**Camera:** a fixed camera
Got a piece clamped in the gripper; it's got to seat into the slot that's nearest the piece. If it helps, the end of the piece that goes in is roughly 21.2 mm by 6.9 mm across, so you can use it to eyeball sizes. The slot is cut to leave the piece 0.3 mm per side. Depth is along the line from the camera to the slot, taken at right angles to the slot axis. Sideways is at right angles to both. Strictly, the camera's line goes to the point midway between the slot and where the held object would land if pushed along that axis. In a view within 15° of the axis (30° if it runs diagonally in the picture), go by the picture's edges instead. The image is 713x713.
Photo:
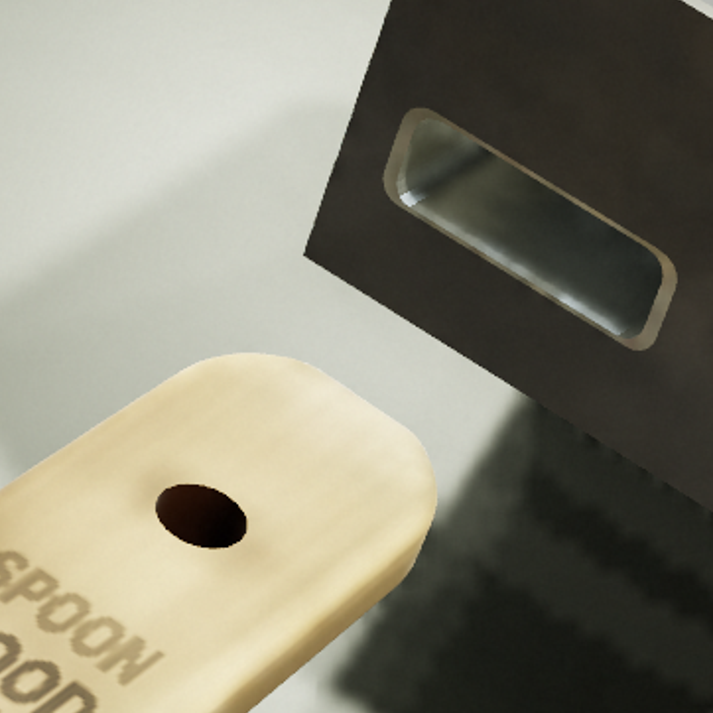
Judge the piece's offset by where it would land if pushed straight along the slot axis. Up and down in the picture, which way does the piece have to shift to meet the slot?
Up

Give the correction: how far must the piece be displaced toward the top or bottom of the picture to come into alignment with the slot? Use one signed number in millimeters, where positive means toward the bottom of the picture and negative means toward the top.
-6 mm

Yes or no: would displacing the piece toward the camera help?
Yes

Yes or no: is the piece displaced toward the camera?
No

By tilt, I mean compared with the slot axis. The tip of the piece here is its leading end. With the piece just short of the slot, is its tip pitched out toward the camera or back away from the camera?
Out toward the camera

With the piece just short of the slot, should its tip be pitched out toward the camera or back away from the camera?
Back away from the camera

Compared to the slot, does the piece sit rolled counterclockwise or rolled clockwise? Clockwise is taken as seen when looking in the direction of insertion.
Clockwise

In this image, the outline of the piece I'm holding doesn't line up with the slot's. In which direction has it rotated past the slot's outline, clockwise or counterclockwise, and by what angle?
Clockwise, 3°.

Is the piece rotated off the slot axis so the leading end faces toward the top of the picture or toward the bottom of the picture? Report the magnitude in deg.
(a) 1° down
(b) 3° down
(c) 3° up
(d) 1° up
c
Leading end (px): (357, 427)
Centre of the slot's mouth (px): (528, 228)
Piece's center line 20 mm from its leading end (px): (190, 549)
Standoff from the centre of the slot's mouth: 20 mm
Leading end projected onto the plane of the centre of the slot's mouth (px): (511, 332)
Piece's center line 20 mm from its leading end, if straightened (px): (189, 531)
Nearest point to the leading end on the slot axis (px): (373, 319)
